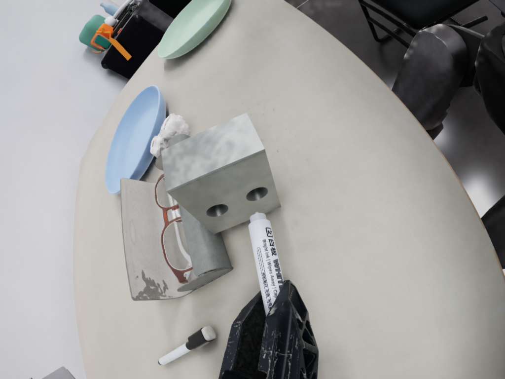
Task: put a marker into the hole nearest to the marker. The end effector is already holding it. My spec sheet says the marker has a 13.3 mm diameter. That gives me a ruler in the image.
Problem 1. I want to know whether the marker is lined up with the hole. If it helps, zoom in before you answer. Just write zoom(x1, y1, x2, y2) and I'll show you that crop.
zoom(190, 170, 340, 320)
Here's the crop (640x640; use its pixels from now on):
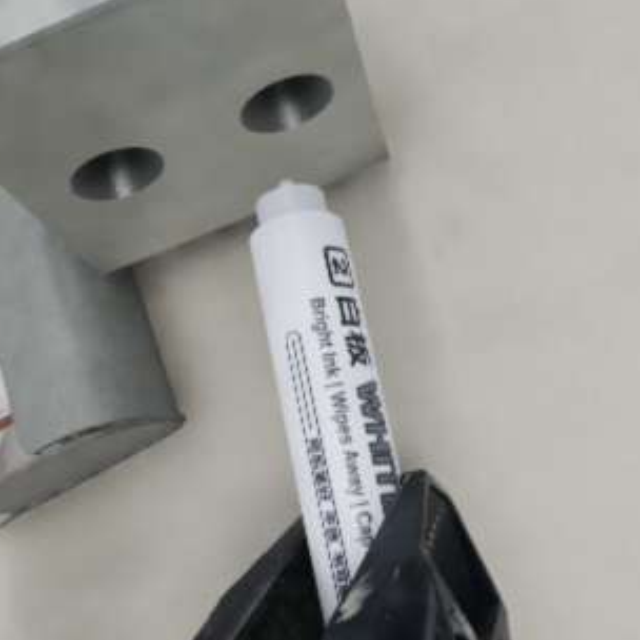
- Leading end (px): x=285, y=180
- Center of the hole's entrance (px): x=287, y=104
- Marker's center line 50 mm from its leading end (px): x=357, y=522
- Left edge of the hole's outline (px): x=241, y=122
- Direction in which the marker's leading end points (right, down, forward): [-0.18, -0.84, 0.52]
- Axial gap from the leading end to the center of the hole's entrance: 12 mm
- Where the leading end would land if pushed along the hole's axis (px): x=260, y=116
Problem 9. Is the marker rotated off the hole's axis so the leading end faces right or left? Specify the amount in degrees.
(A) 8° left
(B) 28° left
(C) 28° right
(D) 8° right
D
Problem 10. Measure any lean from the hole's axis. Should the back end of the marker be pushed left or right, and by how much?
Right, 8°
